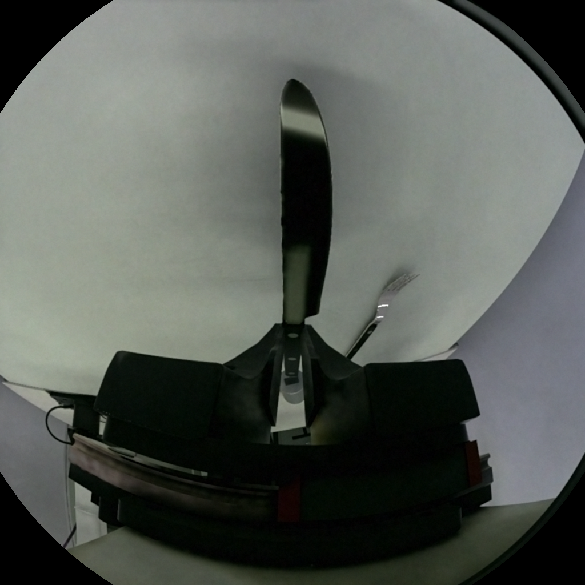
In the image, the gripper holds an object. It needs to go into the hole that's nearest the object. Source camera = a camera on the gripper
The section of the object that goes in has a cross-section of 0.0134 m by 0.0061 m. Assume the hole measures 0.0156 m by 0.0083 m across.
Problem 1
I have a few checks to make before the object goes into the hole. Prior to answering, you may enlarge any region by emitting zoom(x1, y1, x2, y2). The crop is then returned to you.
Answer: zoom(240, 320, 340, 420)
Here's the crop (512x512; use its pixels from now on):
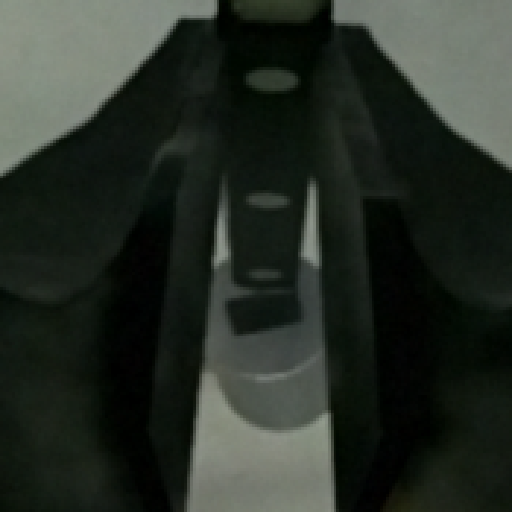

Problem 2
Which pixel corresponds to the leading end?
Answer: (264, 277)

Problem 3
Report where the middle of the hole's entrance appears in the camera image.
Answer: (264, 310)

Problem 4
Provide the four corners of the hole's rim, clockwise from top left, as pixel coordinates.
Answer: (221, 300), (298, 283), (307, 320), (229, 338)

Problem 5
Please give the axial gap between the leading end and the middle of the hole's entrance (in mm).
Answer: 2.2 mm

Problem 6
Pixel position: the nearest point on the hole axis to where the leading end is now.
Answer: (263, 307)

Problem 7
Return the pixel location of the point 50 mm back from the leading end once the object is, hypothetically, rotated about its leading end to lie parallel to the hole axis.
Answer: (238, 168)

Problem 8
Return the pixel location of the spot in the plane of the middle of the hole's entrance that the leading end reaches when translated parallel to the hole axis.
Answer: (265, 281)

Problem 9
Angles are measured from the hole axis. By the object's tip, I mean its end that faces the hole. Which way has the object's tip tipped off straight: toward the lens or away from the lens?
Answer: Away from the lens, by 8°.

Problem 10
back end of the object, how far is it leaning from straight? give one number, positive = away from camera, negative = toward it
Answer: -8°

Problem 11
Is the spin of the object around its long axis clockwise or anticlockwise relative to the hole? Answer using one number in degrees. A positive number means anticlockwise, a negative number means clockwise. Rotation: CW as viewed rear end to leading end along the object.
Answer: -14

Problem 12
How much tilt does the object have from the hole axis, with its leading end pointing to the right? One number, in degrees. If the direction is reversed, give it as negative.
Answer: -4

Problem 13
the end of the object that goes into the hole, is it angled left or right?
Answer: left

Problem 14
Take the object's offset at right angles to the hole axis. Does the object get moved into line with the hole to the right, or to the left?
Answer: left

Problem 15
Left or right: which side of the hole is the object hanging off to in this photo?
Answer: right

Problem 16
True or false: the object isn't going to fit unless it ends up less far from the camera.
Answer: True

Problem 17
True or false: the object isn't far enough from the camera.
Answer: False
